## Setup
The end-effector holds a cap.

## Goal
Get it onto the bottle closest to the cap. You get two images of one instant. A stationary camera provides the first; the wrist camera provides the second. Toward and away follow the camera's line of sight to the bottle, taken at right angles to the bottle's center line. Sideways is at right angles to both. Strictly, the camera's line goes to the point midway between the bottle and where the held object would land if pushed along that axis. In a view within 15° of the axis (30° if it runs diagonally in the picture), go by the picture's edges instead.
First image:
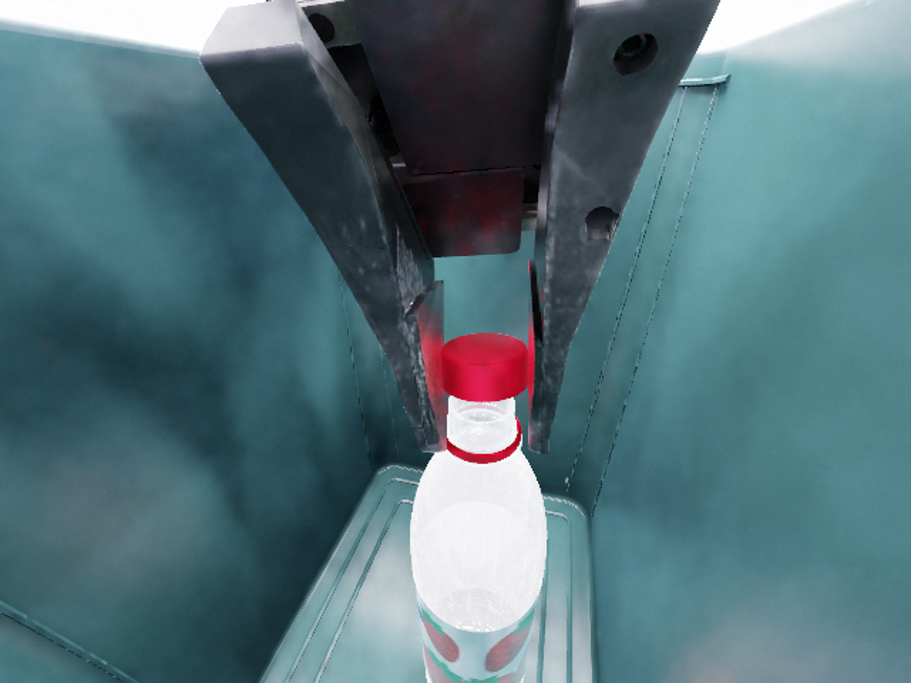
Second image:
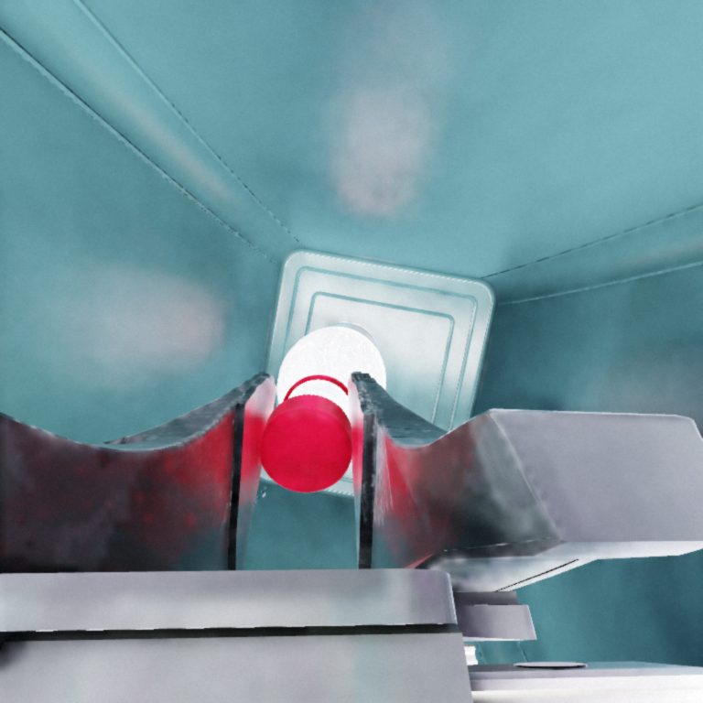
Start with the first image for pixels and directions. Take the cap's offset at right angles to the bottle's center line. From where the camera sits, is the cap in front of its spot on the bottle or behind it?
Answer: behind
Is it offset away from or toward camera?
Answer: Away
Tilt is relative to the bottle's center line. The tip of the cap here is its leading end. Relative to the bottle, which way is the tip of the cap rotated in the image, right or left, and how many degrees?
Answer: Right, 3 degrees
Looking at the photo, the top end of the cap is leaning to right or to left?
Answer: left
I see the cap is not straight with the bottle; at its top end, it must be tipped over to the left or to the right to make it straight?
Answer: It must be tipped to the right.
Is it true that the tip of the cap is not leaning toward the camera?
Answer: No
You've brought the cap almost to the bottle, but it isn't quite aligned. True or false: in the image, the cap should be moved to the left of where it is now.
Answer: True
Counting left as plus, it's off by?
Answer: -0.9 mm
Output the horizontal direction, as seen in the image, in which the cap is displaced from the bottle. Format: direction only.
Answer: right
